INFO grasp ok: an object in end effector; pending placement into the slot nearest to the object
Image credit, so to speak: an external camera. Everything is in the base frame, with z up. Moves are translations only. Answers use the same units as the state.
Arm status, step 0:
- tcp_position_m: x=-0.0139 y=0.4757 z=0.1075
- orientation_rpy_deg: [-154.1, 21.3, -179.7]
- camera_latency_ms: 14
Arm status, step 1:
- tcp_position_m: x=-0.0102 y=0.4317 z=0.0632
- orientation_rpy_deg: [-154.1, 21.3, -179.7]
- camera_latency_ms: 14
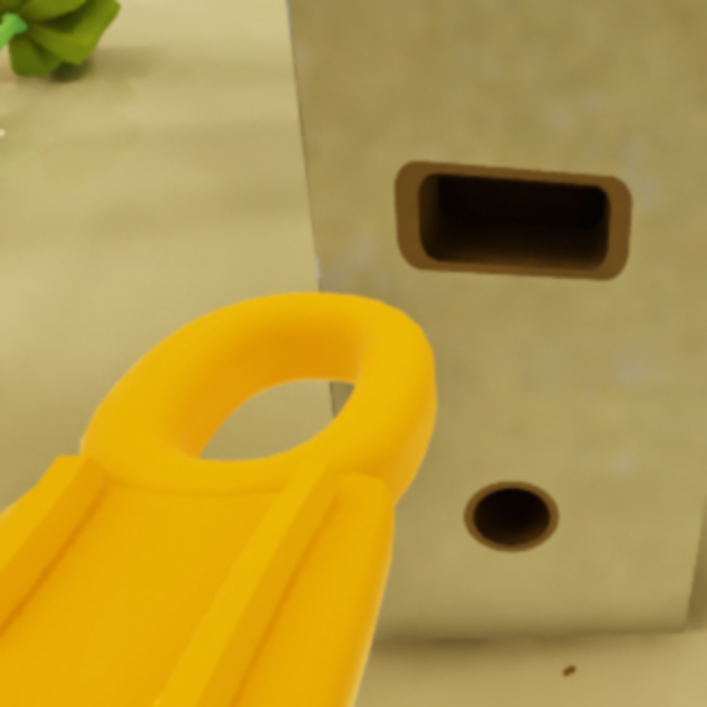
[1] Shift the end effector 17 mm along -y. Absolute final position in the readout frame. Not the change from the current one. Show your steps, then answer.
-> Now at x=-0.0102 y=0.4317 z=0.0632
Move by x=0.0000 y=-0.0170 z=0.0000
x: -0.0102 + 0.0000 = -0.0102
y: 0.4317 - 0.0170 = 0.4147
z: 0.0632 + 0.0000 = 0.0632
Final answer: x=-0.0102 y=0.4147 z=0.0632
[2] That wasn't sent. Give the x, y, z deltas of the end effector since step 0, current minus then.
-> x=0.0037 y=-0.0440 z=-0.0443
